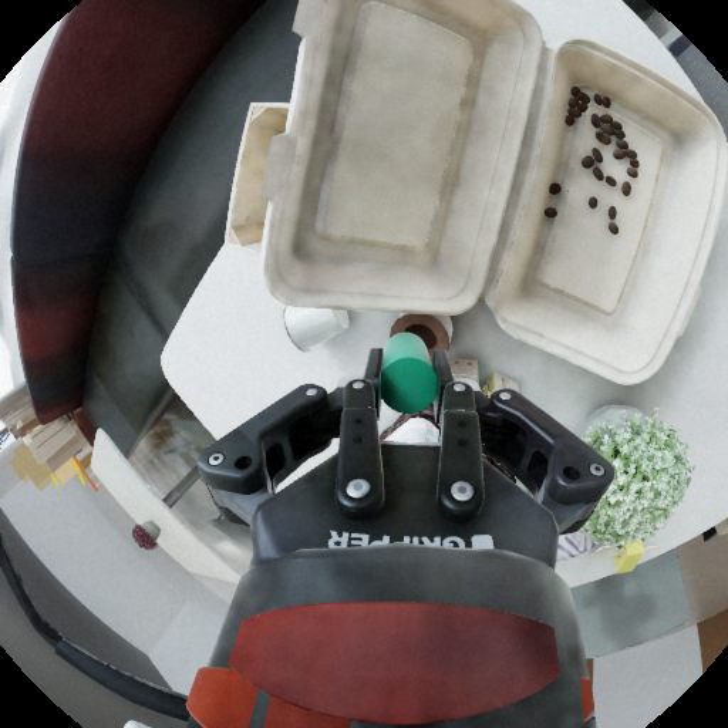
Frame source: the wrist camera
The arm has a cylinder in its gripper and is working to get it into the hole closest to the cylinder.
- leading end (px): (405, 353)
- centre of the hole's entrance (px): (418, 341)
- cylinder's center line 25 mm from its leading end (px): (406, 364)
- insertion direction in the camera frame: [0.32, -0.44, 0.84]
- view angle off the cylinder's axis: 14°
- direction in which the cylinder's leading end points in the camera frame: [0.11, -0.28, 0.96]
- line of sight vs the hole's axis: 25°
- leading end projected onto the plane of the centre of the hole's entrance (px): (418, 327)
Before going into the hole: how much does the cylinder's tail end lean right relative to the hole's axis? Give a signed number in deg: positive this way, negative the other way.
8
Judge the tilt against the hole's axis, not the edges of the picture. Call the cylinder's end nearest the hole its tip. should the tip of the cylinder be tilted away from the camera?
no
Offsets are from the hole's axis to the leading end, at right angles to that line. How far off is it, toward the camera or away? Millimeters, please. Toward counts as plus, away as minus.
+11 mm
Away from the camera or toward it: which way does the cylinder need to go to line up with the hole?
away
